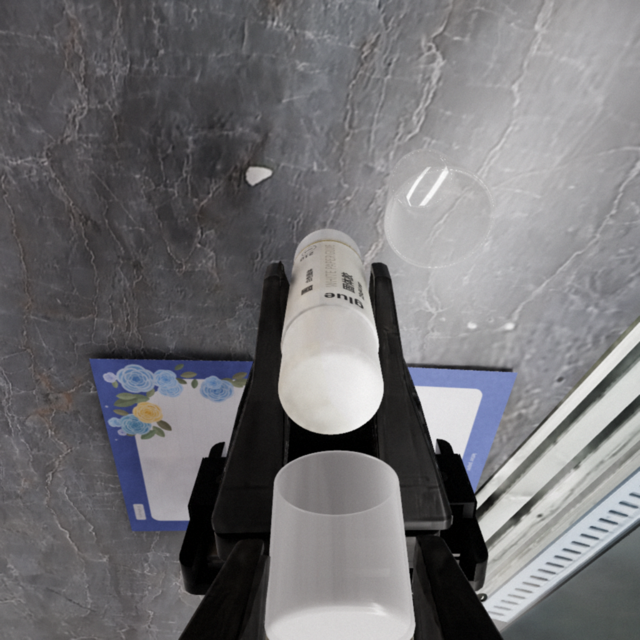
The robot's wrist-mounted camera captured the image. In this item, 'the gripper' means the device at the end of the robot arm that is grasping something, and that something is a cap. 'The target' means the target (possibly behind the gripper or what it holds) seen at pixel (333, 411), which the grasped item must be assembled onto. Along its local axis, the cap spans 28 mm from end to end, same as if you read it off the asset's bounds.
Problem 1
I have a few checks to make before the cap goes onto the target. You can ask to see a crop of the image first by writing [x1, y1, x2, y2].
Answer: [220, 260, 600, 640]
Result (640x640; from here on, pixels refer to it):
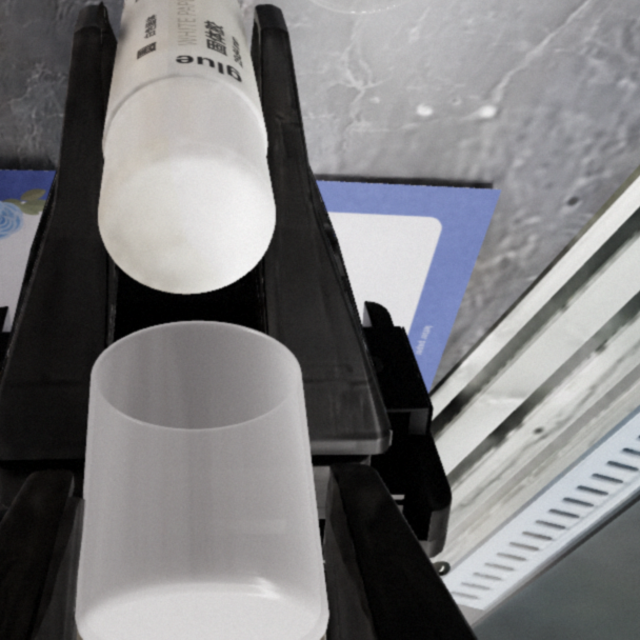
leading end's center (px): (195, 380)
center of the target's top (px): (191, 255)
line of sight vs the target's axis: 45°
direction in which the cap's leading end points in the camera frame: [0.00, -0.67, 0.74]
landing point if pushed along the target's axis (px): (192, 299)
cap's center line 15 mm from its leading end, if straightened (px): (200, 495)
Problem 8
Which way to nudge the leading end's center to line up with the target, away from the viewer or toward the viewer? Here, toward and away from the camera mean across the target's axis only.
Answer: toward
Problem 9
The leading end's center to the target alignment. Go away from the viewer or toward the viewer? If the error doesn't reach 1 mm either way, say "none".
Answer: toward
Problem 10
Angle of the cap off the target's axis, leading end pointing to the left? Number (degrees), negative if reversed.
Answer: -1
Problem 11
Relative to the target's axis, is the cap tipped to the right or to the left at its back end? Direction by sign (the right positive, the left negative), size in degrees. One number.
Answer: -1
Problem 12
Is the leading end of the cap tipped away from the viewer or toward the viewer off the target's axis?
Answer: toward
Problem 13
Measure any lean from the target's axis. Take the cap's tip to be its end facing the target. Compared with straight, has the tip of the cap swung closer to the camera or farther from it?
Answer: closer
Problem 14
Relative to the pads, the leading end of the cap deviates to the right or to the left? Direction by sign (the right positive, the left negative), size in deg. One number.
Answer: -1
